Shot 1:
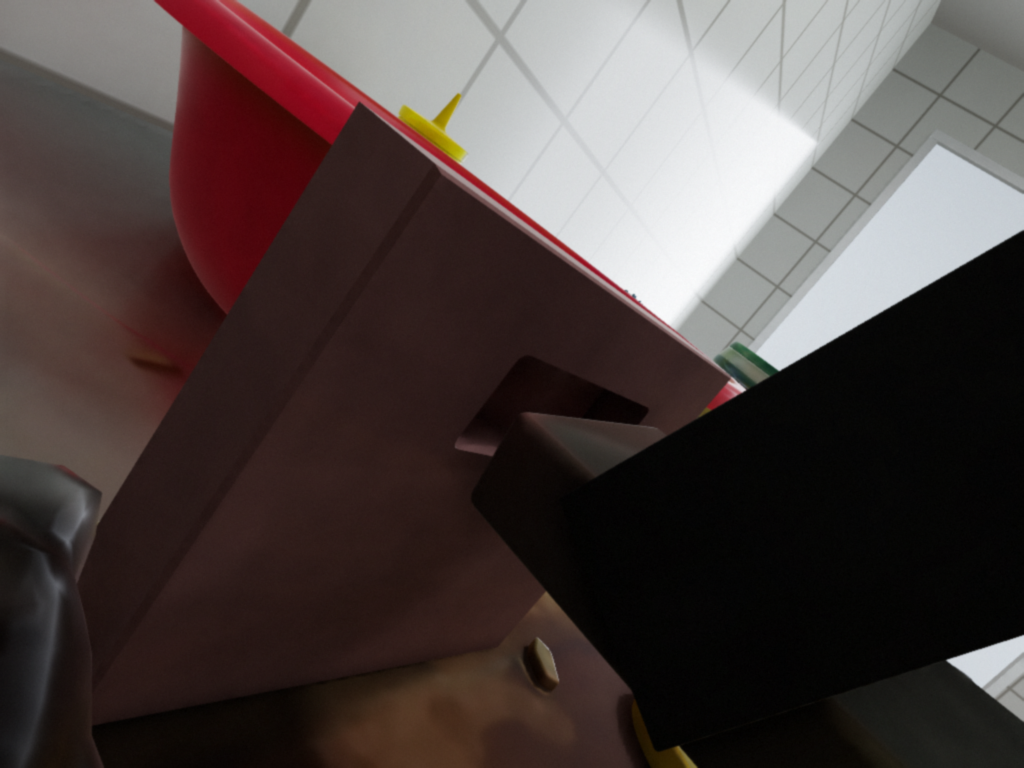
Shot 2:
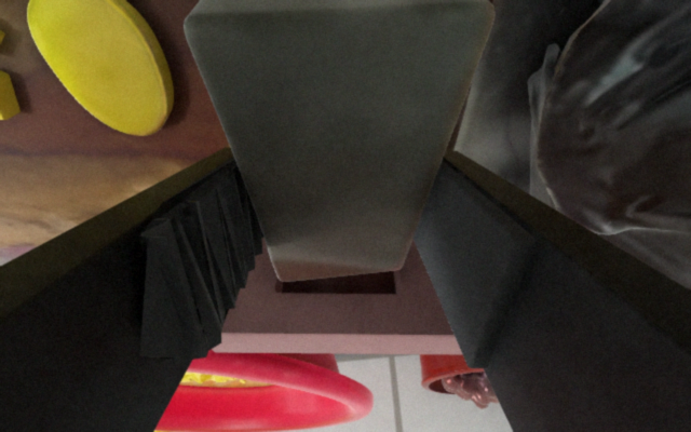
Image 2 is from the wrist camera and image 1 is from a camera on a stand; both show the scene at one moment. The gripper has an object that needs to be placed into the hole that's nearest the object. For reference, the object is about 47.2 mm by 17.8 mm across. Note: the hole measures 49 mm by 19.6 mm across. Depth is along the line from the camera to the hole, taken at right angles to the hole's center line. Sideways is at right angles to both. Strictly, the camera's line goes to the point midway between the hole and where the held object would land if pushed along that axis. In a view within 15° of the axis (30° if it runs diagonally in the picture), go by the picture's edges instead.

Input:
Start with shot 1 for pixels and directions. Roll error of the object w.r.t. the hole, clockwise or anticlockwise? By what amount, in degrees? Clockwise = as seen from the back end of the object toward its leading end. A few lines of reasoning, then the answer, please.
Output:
Across its leading end, its midline runs from (547, 493) to (596, 416)
Matched to the hole, that would run from (544, 492) to (599, 417)
So it's rolled about 7° anticlockwise
Answer: 7° anticlockwise

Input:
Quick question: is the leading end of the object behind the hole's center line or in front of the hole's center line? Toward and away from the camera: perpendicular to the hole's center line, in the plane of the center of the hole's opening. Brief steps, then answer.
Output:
Shot 1: leading end at (571, 455), hole at (565, 425)
Shot 2: leading end at (338, 257), hole at (338, 270)
Let g be the gap along the axis, d the offset away from shot 1's camera, and s the offset to the right in shot 1
s ≈ -3.0 mm
In shot 1 it looks 4.7 mm out along the axis: 0.88 g + 0.48 d + 0.01 s = 4.7
In shot 2 it looks 0.1 mm across the axis (right is positive): -0.95 d - 0.31 s = 0.1
Solving: g = 4.9 mm, d = 0.9 mm
Answer: Behind

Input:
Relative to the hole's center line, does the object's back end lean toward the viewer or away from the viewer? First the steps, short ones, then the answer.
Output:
If it were straight, the object would be seen about 64° from end-on
It's seen about 62° from end-on
Its back end leans 64 - 62 = 2° toward the viewer, so its leading end points away from the viewer
Answer: Toward

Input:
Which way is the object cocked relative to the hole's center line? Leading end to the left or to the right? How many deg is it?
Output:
4° left

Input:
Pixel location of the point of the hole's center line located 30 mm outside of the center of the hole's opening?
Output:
(679, 544)

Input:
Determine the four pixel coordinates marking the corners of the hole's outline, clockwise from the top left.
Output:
(523, 352), (651, 409), (594, 476), (450, 447)

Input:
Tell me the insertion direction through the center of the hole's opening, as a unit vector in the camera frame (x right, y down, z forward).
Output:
[-0.56, -0.60, 0.57]

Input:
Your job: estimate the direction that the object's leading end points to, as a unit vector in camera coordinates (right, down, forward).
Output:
[-0.60, -0.54, 0.59]

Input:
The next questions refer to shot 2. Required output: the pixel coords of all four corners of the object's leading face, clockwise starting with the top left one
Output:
(280, 244), (391, 234), (401, 272), (278, 284)

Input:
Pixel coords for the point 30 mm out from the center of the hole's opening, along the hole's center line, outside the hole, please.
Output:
(337, 221)

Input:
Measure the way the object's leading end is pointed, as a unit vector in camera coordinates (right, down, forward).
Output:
[-0.02, 0.63, 0.78]

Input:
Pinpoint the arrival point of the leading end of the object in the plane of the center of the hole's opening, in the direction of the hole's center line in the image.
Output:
(338, 264)

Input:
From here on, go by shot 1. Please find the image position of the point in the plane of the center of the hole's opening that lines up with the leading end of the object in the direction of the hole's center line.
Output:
(555, 438)

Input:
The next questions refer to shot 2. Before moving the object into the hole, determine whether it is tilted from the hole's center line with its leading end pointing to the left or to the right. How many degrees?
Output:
0°
